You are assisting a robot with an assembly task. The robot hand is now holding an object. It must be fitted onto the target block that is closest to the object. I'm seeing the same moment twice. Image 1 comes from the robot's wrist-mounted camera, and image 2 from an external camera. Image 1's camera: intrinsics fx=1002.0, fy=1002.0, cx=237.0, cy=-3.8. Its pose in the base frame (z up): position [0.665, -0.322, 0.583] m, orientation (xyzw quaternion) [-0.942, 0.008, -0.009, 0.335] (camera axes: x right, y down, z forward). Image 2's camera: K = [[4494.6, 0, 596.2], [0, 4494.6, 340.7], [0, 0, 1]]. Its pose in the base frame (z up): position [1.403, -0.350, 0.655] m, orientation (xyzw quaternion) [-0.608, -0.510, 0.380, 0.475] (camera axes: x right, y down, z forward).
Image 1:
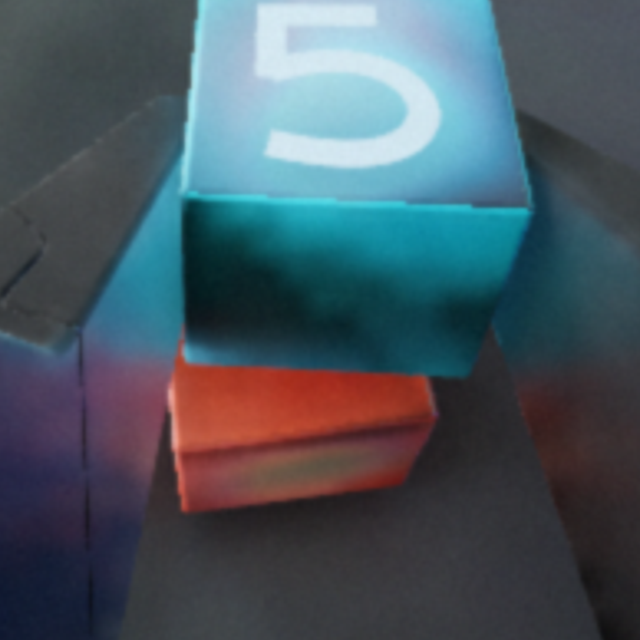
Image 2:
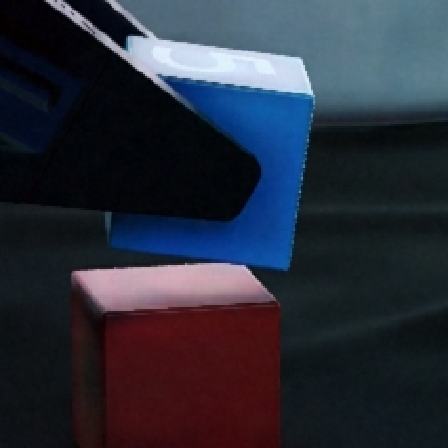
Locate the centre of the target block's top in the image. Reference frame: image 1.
(288, 305)
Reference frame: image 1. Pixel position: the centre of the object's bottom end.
(323, 249)
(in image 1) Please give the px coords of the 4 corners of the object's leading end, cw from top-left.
(201, 140), (439, 152), (471, 380), (183, 366)
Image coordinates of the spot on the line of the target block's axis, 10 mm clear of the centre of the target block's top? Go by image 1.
(292, 270)
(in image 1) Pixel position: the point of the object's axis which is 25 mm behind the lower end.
(345, 106)
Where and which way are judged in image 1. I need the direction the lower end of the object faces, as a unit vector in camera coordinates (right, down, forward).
[-0.03, 0.73, 0.68]
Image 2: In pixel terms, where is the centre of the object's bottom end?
(194, 238)
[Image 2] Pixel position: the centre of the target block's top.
(174, 285)
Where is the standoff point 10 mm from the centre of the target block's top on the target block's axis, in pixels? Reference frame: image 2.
(174, 227)
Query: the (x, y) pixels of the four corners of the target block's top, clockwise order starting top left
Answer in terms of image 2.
(68, 268), (243, 259), (282, 303), (102, 312)
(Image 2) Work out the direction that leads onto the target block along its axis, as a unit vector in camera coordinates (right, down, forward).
[-0.02, 0.97, 0.26]
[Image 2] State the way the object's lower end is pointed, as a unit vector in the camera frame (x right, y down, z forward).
[-0.16, 0.95, 0.25]
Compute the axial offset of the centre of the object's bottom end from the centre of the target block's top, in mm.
9.0 mm
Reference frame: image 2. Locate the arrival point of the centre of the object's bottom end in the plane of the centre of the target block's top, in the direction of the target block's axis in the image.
(194, 290)
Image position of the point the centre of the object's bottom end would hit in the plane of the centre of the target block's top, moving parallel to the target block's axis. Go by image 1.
(317, 281)
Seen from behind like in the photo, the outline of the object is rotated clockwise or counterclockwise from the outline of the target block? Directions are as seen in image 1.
clockwise
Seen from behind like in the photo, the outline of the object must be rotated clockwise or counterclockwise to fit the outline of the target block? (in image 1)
counterclockwise
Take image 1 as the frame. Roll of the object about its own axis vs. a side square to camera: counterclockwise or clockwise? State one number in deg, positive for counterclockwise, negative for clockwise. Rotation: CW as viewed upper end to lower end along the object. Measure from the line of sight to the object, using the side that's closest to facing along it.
8.8
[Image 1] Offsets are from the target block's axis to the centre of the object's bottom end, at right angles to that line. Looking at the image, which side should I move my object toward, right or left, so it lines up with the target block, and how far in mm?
Left, 3.1 mm
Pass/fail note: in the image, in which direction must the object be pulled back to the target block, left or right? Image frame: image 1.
Left
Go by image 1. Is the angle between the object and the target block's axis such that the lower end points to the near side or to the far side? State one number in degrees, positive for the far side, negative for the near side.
-8.0
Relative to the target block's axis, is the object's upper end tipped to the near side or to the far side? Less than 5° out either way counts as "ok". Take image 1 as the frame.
Far side
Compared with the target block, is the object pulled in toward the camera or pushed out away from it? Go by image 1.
Pushed out
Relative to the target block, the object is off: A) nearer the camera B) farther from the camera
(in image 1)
B
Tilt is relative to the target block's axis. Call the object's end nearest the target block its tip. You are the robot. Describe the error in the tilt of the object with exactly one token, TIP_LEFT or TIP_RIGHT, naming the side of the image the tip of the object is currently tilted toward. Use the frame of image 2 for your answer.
TIP_LEFT
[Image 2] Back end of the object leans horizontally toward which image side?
Right
